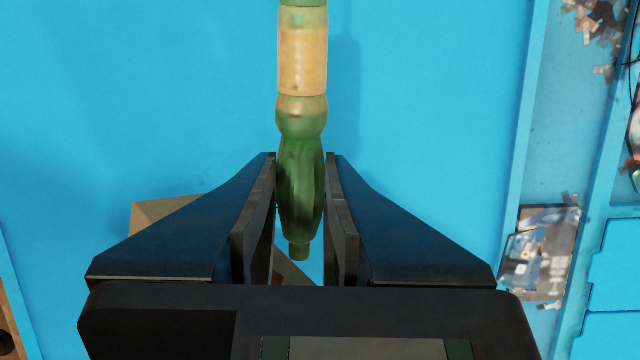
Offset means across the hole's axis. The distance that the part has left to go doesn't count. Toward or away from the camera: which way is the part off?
Away from the camera

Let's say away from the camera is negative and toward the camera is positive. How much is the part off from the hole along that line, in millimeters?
-1.4 mm

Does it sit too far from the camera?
Yes.

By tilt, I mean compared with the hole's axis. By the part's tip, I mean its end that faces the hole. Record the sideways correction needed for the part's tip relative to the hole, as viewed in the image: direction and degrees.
Left, 13°

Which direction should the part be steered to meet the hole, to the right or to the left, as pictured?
It should be steered to the left.

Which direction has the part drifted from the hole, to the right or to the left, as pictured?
It has drifted to the right.

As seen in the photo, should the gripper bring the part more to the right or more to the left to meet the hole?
It should bring it more to the left.
